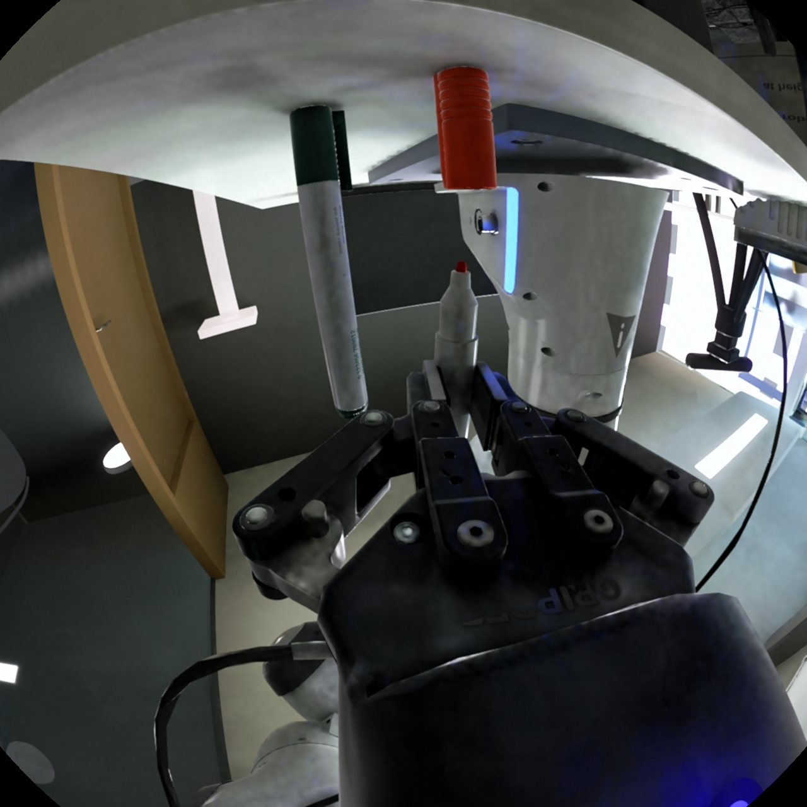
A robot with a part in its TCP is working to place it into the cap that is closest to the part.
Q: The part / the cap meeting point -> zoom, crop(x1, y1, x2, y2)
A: crop(390, 180, 570, 360)
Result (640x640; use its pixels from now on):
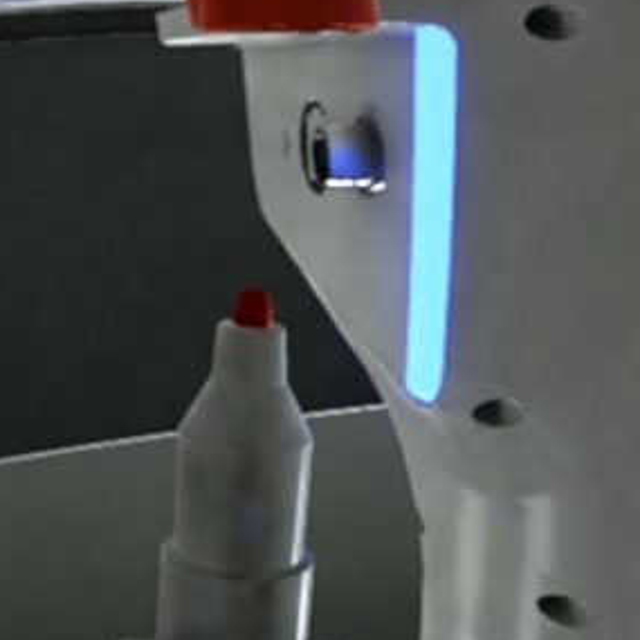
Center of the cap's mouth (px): x=288, y=28
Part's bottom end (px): x=253, y=288
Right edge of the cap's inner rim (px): x=367, y=26
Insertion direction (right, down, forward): [-0.10, -0.85, -0.52]
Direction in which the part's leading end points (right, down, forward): [0.00, -0.84, -0.54]
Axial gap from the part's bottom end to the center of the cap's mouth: 27.2 mm
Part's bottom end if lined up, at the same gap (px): x=304, y=302
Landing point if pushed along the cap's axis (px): x=236, y=33
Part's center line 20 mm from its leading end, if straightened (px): x=261, y=467
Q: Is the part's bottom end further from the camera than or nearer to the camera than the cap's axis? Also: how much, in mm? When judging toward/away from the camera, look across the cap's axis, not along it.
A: Unclear from this view: somewhere between 11.0 mm nearer and 12.0 mm further. A closer look or another angle would help.
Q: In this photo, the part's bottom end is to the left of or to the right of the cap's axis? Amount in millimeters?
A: 5.1 mm left
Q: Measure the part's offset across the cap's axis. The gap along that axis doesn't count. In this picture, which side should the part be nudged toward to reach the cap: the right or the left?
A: It should be nudged toward the right.
